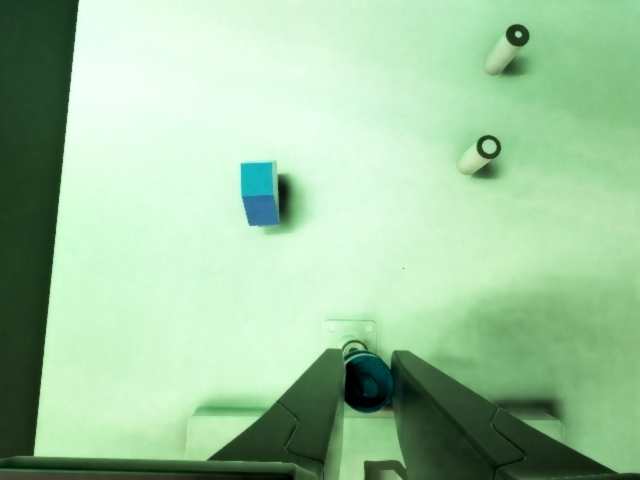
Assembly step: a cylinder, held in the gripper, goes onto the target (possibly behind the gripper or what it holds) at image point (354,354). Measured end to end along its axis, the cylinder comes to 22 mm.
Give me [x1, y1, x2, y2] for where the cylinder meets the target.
[290, 340, 410, 460]
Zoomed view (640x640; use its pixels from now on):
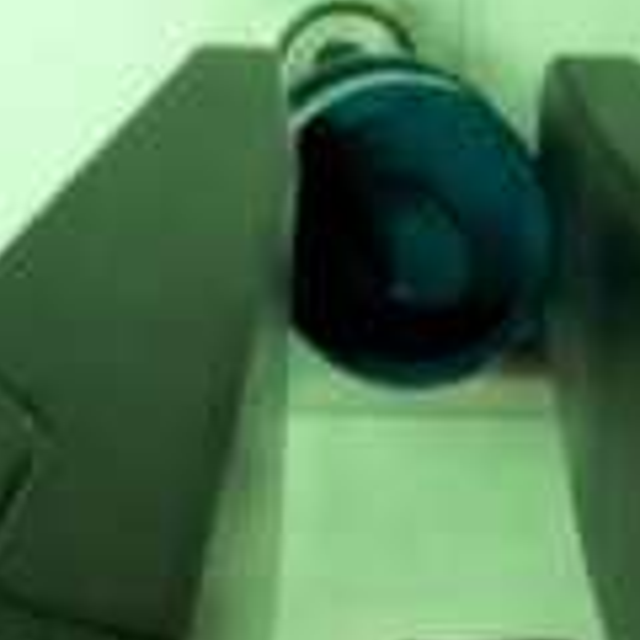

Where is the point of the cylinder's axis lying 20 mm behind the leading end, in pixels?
(421, 251)

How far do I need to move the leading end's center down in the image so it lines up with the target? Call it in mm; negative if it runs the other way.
-5.0

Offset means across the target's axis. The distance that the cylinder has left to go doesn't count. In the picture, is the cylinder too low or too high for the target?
It's too low in the picture.

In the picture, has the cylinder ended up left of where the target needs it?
No

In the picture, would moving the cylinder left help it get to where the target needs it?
Yes

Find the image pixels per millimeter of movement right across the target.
18.0

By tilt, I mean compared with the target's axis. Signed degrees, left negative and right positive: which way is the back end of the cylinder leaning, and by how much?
-2°

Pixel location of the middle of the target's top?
(345, 77)

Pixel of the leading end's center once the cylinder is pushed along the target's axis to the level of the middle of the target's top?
(367, 170)

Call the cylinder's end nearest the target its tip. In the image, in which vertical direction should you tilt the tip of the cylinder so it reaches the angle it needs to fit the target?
Up

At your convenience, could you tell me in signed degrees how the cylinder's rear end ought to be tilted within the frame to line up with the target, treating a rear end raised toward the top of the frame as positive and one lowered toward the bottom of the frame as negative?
-5°

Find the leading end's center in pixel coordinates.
(381, 193)
